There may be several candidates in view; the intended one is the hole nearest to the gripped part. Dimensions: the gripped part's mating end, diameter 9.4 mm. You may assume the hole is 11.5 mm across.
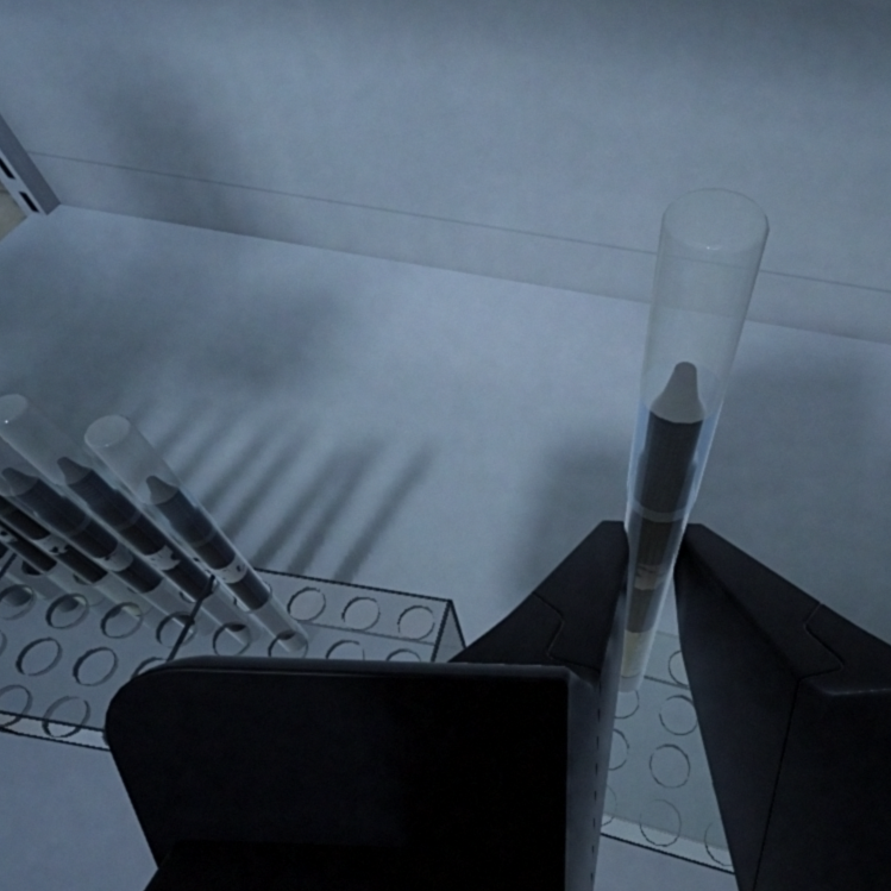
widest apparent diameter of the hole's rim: 38 px
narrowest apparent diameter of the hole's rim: 36 px

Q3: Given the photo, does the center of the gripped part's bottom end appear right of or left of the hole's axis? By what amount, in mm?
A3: 0.4 mm left

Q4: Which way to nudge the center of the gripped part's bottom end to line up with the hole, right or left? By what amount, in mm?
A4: 0.4 mm right
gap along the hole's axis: 35.9 mm
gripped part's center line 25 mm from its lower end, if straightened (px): (633, 642)
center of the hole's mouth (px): (620, 698)
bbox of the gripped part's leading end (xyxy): [606, 659, 642, 695]

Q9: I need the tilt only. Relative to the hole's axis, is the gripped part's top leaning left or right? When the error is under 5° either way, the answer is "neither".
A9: neither

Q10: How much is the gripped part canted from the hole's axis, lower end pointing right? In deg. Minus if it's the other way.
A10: 1
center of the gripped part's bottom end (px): (624, 676)
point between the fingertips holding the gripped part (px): (642, 550)
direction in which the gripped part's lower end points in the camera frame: [0.00, 0.55, 0.84]

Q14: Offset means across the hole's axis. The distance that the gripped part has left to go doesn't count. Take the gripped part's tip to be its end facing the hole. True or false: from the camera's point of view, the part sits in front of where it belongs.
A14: True
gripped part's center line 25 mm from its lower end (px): (631, 642)
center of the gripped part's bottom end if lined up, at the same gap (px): (630, 659)
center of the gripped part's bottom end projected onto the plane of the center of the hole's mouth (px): (614, 713)
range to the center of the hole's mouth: 21.0 cm
